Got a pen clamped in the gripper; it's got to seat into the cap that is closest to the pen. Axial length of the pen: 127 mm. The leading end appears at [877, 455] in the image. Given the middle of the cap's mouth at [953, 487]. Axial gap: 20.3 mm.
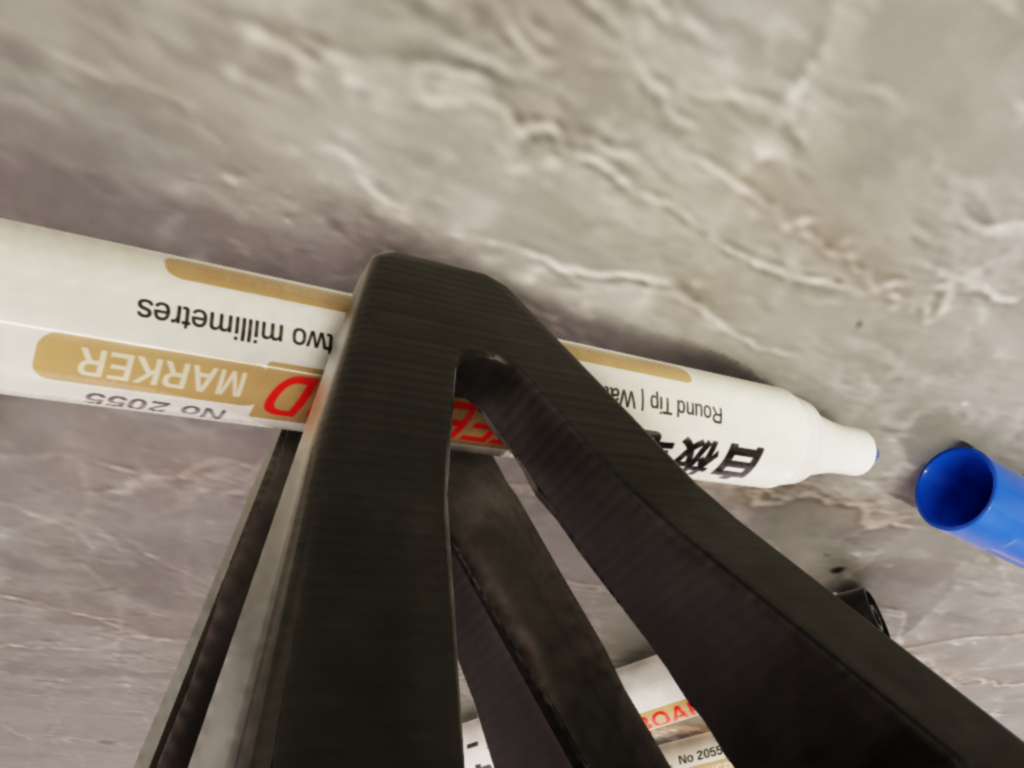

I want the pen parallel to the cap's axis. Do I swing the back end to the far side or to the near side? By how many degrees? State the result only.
8° to the far side
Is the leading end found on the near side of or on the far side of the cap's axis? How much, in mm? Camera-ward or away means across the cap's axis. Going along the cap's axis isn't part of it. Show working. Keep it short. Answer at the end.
Leading end at [877, 455], cap at [953, 487]
Gap along the axis ≈ 20.3 mm
Pushed straight in, it lands at [959, 497]
Its miss has a component of 9.8 px to the near side
Scale that way ≈ 5.57 px/mm
Offset = 9.8 / 5.57 = 1.8 mm
Final answer: 1.8 mm to the near side
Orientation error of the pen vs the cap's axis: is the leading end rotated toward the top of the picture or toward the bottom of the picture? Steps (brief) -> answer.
Leading end at [877, 455]
50 mm back along its center line: [616, 411]
If it were straight, that would be at [617, 323]
The difference has a component of 76.4 px toward the bottom of the picture
At about 8.27 px/mm, that's 76.4 / 8.27 = 9.2 mm
Its back end leans asin(9.2 / 50) = 11° that way, so its leading end points toward the top of the picture
Final answer: up
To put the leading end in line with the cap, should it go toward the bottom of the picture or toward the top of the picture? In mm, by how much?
1.0 mm up
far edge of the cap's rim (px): [924, 473]
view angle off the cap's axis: 38°
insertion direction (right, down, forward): [0.82, 0.36, 0.44]
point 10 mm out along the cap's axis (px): [914, 467]
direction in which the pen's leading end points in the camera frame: [0.83, 0.15, 0.53]
